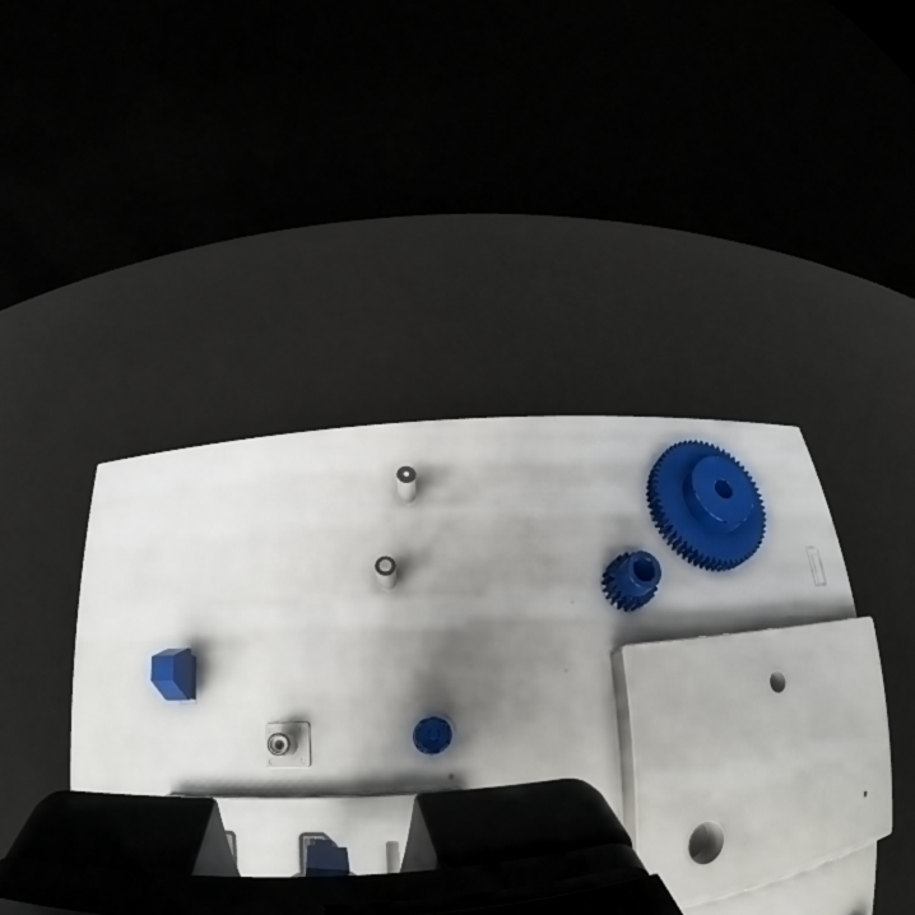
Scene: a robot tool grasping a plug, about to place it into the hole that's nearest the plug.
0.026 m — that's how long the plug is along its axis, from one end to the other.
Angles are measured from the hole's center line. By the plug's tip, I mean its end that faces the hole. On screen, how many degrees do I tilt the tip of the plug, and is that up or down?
15°, down
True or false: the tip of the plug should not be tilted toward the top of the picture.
True
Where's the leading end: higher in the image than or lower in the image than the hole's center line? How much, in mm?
higher, 5 mm
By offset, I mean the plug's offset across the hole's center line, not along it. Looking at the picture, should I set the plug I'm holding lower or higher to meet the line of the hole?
lower
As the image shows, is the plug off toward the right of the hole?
Yes
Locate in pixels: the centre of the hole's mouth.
[317, 862]
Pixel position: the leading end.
[324, 861]
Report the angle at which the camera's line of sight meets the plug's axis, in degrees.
26°
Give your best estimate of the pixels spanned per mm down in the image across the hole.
2.6
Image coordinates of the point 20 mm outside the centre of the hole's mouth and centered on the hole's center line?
[307, 873]
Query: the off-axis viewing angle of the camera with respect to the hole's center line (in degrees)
15°
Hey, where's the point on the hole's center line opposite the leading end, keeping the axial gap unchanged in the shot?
[306, 875]
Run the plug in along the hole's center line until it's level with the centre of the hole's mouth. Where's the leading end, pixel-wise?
[333, 850]
